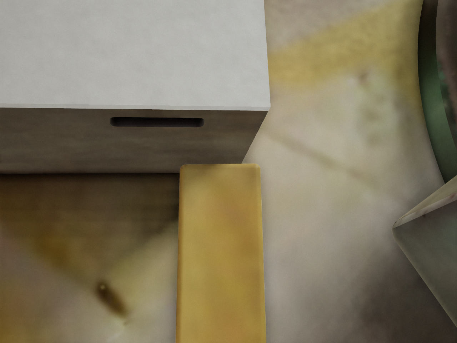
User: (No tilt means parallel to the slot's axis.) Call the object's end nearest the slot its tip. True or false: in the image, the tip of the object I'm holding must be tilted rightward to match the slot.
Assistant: False
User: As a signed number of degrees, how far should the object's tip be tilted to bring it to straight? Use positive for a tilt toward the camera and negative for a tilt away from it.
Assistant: -3°
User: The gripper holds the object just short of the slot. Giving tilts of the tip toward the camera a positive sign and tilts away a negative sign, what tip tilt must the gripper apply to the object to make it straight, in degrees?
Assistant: -3°
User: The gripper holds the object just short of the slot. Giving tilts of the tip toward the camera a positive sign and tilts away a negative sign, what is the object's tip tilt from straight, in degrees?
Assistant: +3°
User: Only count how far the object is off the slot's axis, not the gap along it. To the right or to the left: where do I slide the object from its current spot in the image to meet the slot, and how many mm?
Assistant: To the left, 10.0 mm
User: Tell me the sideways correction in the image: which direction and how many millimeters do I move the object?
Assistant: Left, 10.0 mm
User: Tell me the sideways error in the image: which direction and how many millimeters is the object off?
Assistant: Right, 10.0 mm
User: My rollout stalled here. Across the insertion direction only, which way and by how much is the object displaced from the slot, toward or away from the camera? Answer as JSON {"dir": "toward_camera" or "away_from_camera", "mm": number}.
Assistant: {"dir": "away_from_camera", "mm": 6.0}
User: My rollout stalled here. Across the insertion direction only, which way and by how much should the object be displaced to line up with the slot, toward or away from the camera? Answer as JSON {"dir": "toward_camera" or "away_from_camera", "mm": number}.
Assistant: {"dir": "toward_camera", "mm": 6.0}
